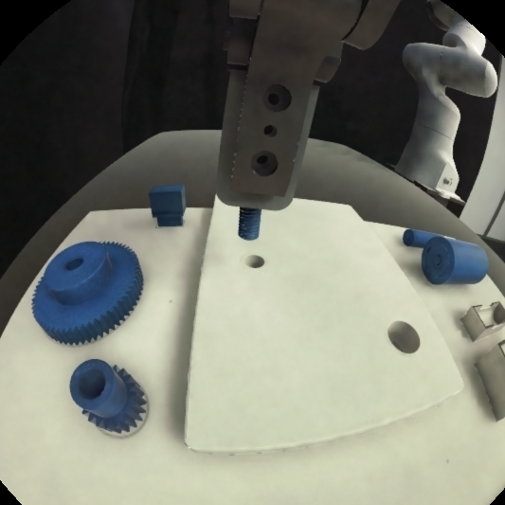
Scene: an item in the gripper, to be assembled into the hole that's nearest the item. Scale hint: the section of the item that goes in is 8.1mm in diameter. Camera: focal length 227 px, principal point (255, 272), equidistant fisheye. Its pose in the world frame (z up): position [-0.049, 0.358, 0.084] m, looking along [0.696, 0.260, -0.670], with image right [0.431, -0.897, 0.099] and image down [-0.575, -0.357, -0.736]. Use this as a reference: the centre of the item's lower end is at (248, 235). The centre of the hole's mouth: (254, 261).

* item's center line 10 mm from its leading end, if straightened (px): (250, 211)
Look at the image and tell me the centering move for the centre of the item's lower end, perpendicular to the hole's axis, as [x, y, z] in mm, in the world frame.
[7.8, -0.5, 0.0]
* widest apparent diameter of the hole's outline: 20 px
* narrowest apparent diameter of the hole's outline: 13 px
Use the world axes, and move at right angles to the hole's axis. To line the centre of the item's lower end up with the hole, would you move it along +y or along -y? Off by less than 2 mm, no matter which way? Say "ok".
ok
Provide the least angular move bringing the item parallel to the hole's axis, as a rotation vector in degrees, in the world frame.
[1, -1, 0]
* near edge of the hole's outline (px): (253, 267)
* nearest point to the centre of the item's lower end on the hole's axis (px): (258, 226)
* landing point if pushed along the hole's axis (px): (245, 270)
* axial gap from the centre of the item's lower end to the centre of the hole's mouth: 17.7 mm
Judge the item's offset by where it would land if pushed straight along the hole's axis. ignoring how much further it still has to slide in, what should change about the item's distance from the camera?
make it farther
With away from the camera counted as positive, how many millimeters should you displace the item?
7.0 mm
